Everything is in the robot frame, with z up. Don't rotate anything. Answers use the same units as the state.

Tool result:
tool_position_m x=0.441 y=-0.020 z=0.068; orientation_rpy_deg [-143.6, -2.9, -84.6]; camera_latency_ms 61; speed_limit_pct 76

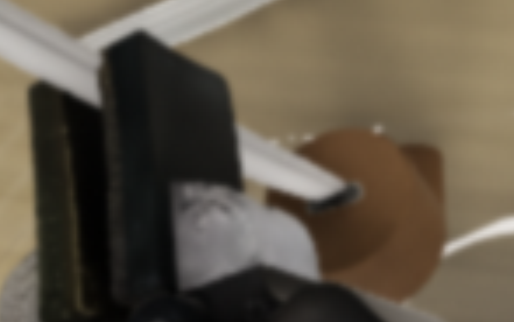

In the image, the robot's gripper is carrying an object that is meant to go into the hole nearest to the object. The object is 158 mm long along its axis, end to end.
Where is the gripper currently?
x=0.441 y=-0.020 z=0.068
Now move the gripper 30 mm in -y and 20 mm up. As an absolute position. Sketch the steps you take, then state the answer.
Now at x=0.441 y=-0.020 z=0.068
Move by x=0.000 y=-0.030 z=0.020
x: 0.441 + 0.000 = 0.441
y: -0.020 - 0.030 = -0.050
z: 0.068 + 0.020 = 0.088
Answer: x=0.441 y=-0.050 z=0.088
